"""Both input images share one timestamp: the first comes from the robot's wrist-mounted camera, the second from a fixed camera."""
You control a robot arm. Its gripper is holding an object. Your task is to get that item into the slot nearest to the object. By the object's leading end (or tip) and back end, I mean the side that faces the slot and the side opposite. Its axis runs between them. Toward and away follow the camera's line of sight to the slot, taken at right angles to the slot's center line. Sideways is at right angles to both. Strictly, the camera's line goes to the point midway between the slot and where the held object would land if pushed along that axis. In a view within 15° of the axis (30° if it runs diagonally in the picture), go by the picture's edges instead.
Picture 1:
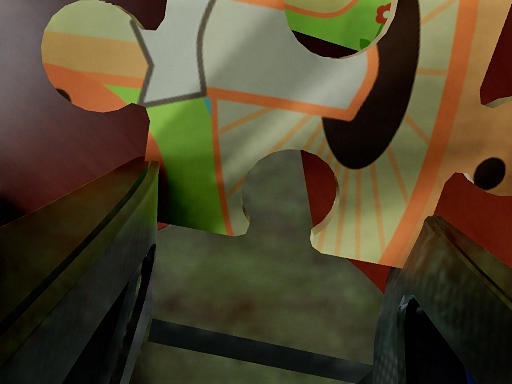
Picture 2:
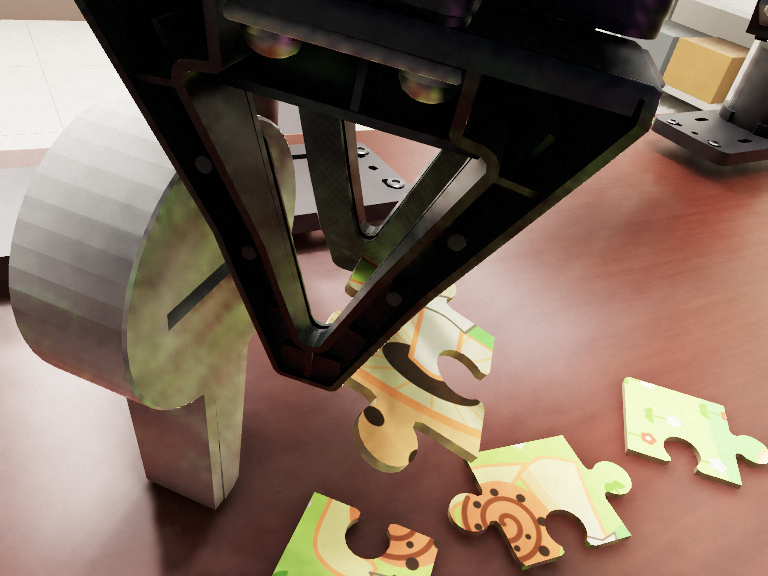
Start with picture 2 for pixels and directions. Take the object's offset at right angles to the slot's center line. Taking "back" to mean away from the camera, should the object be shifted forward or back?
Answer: forward
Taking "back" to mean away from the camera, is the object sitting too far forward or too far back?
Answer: too far back
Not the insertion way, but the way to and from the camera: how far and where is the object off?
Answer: 8.2 mm too far from the camera
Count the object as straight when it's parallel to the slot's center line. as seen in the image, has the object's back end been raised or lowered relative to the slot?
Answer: it's been lowered.
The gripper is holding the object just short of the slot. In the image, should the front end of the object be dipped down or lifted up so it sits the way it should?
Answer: down
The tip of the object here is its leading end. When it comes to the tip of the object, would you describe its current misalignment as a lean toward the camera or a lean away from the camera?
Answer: Toward
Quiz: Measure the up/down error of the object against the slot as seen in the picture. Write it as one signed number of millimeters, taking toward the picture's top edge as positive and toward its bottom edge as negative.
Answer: +1.7 mm
